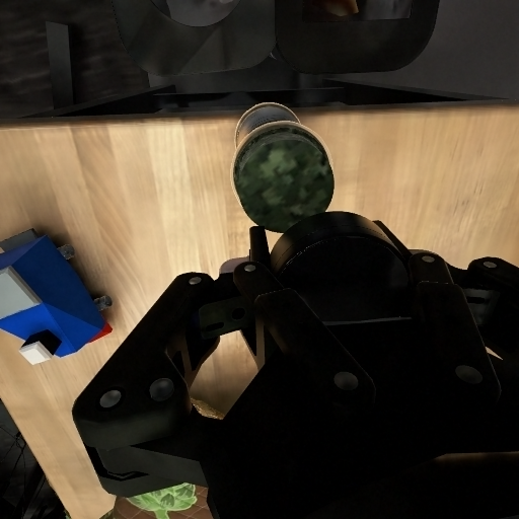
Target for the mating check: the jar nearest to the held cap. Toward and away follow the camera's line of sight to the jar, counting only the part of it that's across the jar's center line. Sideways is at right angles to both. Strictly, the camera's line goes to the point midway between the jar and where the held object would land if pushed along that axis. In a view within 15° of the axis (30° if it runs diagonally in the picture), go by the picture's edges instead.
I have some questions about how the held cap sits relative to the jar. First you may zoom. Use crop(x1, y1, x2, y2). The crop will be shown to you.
crop(170, 50, 490, 370)
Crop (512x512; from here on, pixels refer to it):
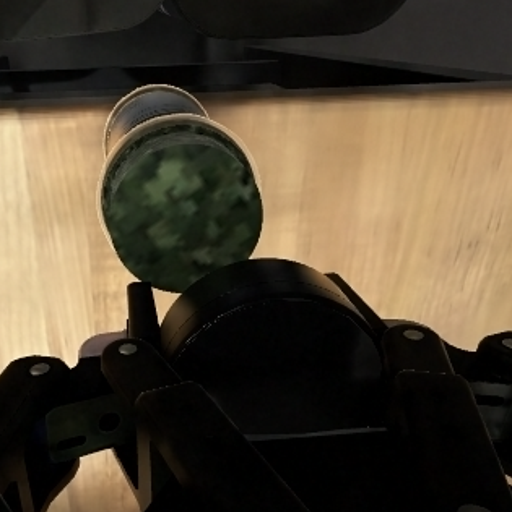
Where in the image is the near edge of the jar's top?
(156, 150)
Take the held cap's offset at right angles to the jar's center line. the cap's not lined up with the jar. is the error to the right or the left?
to the right
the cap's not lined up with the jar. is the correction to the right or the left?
to the left
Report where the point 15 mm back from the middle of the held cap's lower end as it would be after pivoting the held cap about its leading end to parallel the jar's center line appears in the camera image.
(269, 385)
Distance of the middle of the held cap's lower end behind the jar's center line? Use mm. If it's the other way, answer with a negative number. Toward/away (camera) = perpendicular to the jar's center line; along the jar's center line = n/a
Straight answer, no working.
28.1
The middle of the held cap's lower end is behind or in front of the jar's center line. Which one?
behind
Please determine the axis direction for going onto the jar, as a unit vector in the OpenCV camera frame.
[-0.04, -0.49, 0.87]
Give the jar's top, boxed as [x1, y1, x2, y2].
[109, 143, 263, 293]
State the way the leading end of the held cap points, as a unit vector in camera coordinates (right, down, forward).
[-0.04, -0.49, 0.87]
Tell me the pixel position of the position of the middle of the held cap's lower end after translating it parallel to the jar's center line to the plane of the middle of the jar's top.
(234, 303)
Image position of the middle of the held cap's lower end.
(254, 351)
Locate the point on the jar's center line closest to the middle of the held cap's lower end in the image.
(199, 260)
